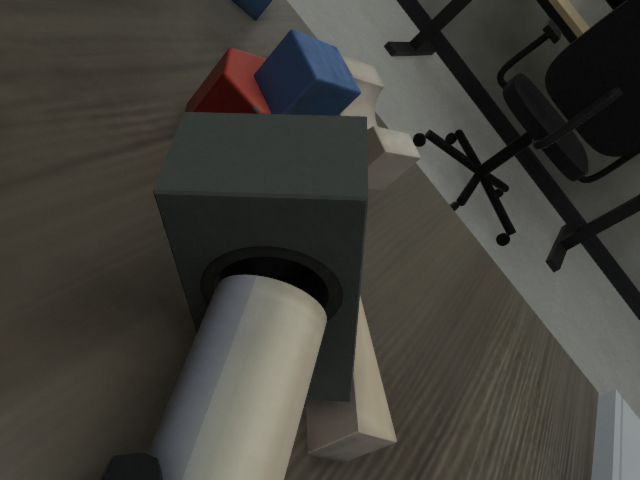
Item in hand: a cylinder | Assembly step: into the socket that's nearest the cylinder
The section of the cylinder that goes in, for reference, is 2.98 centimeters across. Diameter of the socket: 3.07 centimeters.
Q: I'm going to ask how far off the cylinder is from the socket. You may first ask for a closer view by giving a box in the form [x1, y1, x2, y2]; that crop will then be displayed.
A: [80, 170, 390, 480]
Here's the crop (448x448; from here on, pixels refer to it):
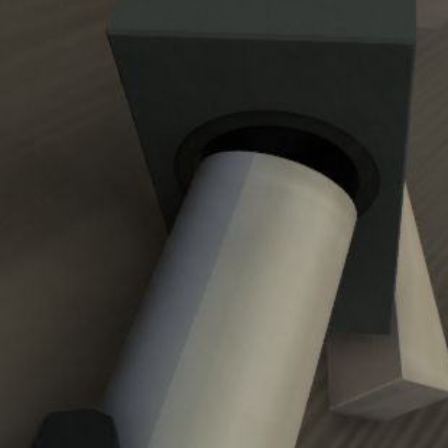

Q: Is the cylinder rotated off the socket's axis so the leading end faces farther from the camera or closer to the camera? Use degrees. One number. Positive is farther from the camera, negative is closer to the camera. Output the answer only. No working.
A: -12

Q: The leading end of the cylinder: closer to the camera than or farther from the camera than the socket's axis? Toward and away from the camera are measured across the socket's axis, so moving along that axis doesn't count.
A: Closer

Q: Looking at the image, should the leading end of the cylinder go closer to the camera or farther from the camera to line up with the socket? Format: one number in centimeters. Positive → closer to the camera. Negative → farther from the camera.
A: -0.25

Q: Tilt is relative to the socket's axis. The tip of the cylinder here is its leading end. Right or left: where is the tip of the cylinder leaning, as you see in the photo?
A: right

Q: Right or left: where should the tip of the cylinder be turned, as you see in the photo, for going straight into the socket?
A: left

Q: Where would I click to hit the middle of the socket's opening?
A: (276, 180)

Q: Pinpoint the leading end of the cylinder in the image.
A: (277, 192)

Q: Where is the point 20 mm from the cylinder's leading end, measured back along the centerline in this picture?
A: (241, 298)

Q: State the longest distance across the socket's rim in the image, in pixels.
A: 166

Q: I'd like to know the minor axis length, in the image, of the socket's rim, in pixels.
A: 100

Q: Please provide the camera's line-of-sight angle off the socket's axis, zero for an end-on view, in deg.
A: 53

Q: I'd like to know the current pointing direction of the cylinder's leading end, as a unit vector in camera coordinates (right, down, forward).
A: [0.25, -0.81, 0.53]

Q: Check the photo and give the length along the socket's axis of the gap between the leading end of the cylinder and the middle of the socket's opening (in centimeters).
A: 0.46

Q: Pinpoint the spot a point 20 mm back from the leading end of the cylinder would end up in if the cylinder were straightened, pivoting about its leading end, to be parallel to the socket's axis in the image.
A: (263, 293)

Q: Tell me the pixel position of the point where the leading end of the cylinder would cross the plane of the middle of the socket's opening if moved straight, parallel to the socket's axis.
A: (280, 172)

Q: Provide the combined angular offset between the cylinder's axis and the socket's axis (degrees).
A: 15
